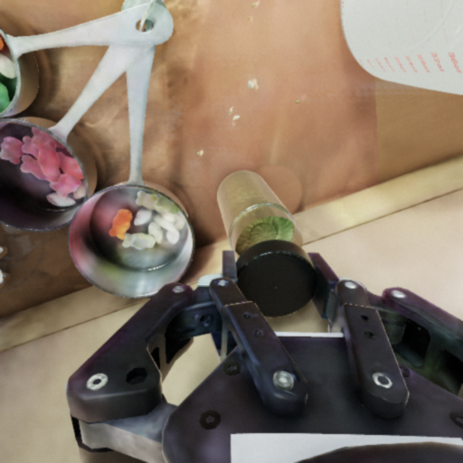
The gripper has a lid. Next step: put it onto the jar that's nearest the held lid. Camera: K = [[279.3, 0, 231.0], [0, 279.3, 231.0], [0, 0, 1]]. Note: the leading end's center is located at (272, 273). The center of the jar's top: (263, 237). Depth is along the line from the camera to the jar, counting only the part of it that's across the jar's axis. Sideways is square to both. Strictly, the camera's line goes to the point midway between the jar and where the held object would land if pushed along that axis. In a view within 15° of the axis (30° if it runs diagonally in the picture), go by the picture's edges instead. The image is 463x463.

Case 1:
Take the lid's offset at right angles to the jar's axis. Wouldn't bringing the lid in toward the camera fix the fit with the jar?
Yes
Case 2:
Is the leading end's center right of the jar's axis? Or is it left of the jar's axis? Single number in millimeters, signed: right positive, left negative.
-4.8
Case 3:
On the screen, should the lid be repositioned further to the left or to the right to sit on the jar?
It should be repositioned further to the right.
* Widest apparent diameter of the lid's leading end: 79 px
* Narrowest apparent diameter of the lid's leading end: 63 px
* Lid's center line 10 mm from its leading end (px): (275, 284)
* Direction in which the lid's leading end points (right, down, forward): [-0.02, -0.48, 0.88]
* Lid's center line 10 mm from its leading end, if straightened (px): (277, 284)
